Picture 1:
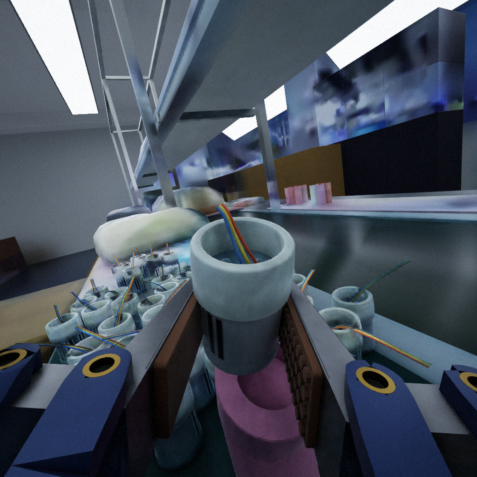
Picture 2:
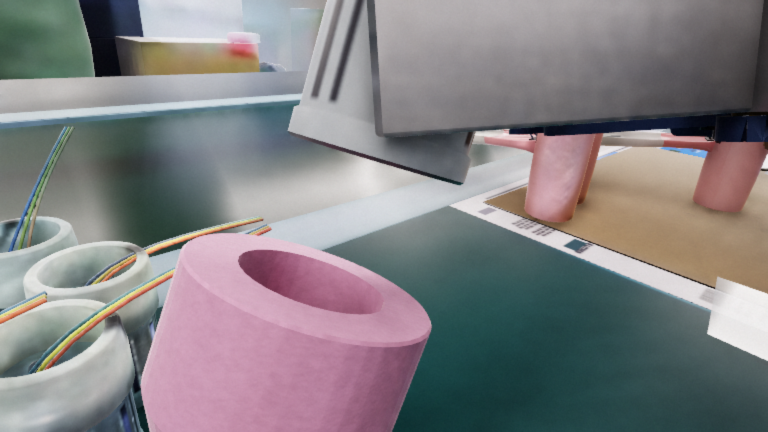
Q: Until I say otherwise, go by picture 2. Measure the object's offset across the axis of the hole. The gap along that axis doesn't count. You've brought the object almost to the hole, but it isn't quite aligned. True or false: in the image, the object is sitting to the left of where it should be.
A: False

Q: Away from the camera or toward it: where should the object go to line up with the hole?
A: Away from it

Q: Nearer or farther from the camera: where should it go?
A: farther

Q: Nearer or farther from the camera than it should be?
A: nearer

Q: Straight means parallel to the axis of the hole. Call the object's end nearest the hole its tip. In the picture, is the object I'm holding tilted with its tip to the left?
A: No

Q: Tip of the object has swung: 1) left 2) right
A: 2

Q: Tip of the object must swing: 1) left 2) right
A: 1
